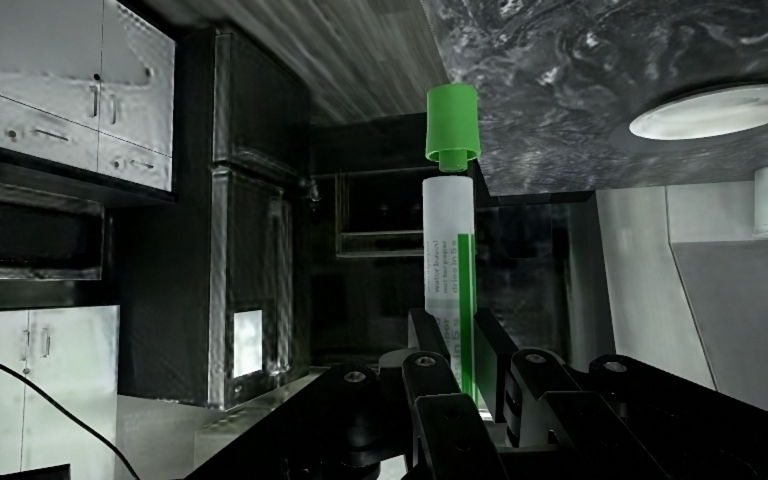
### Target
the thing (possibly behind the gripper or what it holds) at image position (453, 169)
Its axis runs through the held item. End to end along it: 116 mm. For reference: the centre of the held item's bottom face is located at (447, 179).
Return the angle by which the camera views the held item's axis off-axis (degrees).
81
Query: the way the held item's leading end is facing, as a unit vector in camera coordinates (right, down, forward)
[-0.02, -1.00, 0.03]
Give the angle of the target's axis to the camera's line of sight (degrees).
77
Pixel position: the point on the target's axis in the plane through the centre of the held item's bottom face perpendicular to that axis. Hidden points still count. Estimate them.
(453, 179)
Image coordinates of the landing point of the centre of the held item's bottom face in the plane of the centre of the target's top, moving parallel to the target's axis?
(447, 169)
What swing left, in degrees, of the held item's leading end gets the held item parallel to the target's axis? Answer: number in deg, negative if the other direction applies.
0
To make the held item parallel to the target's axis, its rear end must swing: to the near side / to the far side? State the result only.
Near side
